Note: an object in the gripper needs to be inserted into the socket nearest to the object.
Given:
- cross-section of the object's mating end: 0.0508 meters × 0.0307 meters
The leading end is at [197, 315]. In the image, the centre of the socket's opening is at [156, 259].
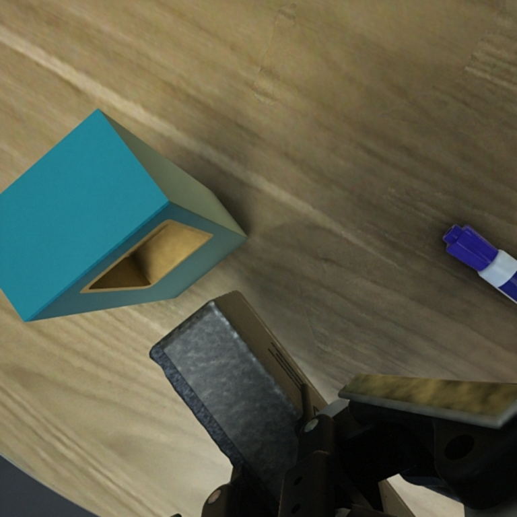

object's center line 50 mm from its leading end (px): [276, 418]
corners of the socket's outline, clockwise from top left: [85, 290], [165, 223], [209, 237], [150, 285]
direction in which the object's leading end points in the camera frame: [-0.62, -0.78, 0.08]

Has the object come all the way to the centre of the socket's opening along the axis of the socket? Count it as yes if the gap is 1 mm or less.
no
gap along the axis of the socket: 26 mm
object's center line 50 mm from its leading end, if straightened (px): [275, 420]
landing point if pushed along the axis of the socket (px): [158, 263]

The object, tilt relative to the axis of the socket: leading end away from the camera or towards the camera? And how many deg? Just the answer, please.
towards, 2°

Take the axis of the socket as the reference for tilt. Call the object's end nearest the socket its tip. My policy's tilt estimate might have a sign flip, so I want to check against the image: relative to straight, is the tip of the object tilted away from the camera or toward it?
The tip is tilted toward the camera.

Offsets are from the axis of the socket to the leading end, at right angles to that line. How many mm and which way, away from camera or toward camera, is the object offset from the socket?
6 mm away from the camera.

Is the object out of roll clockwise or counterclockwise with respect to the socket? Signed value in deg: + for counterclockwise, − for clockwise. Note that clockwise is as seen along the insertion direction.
1
